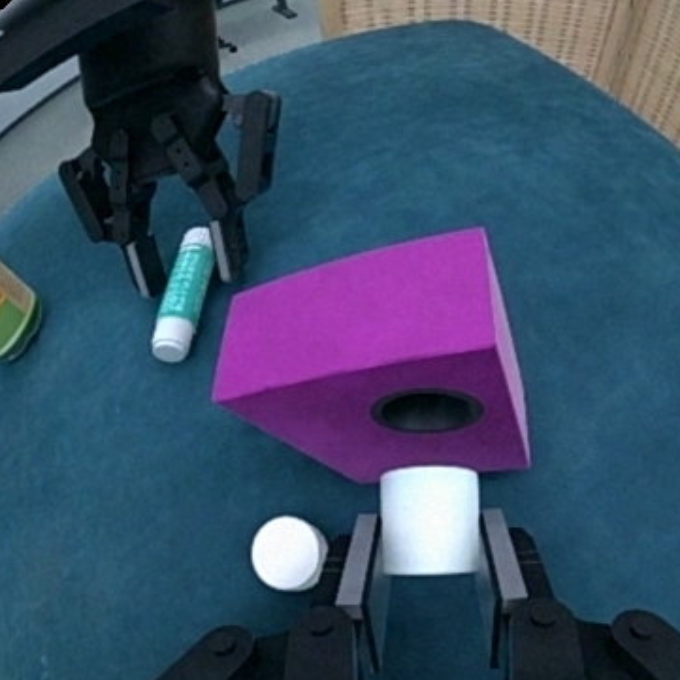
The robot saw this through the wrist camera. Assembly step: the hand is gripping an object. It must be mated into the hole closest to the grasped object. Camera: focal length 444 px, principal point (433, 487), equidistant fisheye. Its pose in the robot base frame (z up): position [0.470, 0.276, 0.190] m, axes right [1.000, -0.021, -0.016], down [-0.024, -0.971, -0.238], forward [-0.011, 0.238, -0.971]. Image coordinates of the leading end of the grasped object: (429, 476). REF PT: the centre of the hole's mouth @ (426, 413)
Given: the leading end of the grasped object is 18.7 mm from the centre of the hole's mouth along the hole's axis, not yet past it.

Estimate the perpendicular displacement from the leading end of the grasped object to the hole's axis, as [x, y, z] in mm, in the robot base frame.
[-0.3, 0.0, -1.6]
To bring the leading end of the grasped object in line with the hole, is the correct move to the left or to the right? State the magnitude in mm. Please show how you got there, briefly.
Leading end at (429, 476), hole at (426, 413)
Gap along the axis ≈ 18.7 mm
Pushed straight in, it lands at (427, 411)
Its miss has a component of 0.9 px to the right
Scale that way ≈ 3.63 px/mm
Offset = 0.9 / 3.63 = 0.2 mm
Final answer: left, 0.2 mm
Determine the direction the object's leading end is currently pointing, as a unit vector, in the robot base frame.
[-0.01, 1.00, 0.07]
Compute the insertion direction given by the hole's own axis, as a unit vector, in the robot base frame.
[0.00, 1.00, 0.00]
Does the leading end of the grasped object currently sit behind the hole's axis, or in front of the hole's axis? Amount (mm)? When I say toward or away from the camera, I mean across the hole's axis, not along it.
in front, 1.6 mm
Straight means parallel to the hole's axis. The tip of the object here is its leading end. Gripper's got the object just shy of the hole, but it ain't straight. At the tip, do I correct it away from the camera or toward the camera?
Away
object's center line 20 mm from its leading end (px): (431, 553)
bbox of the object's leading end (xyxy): [381, 466, 477, 485]
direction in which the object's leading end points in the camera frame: [-0.03, -0.99, 0.17]
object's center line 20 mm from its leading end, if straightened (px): (430, 553)
